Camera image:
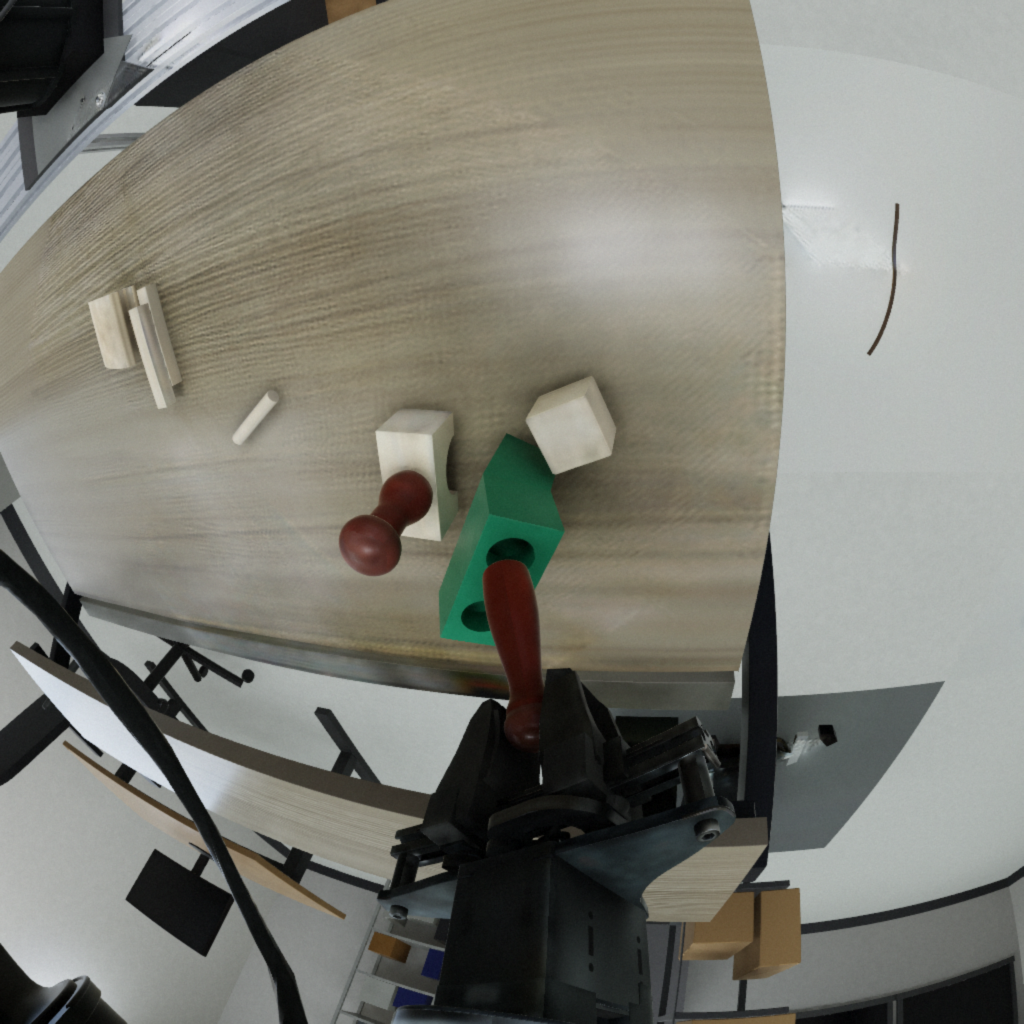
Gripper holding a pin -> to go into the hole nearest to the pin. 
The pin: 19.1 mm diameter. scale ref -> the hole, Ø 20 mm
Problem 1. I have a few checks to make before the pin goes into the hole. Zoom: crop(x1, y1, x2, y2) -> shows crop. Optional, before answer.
crop(350, 450, 660, 760)
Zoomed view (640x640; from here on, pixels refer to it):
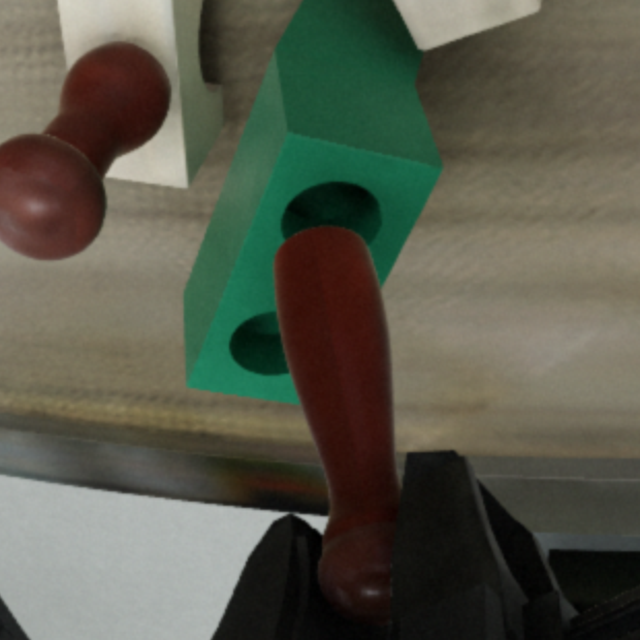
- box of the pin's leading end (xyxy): [272, 223, 368, 287]
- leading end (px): [320, 256]
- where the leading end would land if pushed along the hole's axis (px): [313, 217]
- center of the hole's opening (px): [332, 222]

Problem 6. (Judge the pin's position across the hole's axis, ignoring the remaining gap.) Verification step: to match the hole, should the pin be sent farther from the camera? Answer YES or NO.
YES

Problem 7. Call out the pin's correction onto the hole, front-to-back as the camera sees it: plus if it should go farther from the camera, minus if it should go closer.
+2.2 mm

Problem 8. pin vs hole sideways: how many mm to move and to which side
3.3 mm, right

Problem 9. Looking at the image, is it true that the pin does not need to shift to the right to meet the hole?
No

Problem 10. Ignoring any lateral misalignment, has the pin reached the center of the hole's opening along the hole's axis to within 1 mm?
no
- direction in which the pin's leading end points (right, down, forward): [-0.15, -0.66, 0.74]
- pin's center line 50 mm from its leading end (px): [365, 493]

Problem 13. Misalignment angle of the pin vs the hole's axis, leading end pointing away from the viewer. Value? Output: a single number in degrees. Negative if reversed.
-7

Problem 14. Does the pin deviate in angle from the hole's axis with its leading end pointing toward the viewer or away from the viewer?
toward
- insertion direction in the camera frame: [-0.13, -0.57, 0.81]
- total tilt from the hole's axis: 7 degrees
